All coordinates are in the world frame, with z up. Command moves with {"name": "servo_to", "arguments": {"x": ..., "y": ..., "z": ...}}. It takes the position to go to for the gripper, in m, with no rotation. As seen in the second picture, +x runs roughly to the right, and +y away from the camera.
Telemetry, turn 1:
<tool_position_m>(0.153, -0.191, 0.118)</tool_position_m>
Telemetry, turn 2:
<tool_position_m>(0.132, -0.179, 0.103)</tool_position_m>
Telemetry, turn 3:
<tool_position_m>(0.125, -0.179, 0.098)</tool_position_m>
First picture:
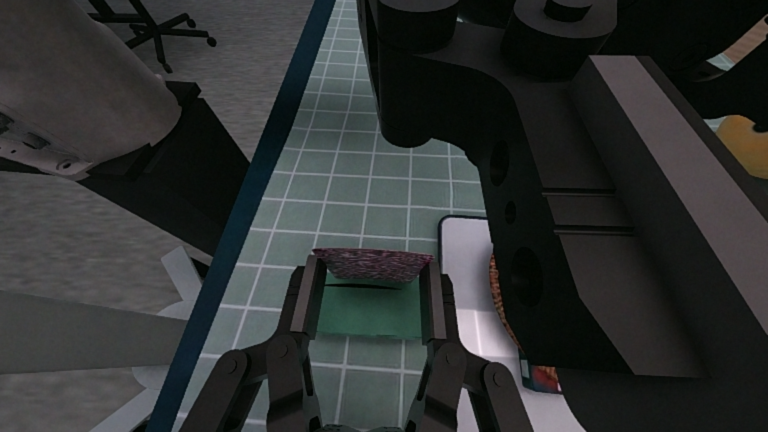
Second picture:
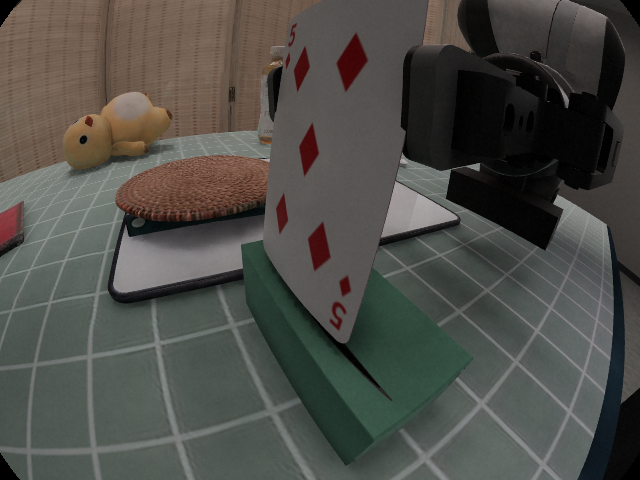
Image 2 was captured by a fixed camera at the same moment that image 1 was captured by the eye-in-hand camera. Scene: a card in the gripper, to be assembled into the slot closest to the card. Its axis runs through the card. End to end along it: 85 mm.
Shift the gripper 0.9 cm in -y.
{"name": "servo_to", "arguments": {"x": 0.125, "y": -0.188, "z": 0.098}}
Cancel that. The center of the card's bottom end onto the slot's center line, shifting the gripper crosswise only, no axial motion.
{"name": "servo_to", "arguments": {"x": 0.134, "y": -0.187, "z": 0.098}}
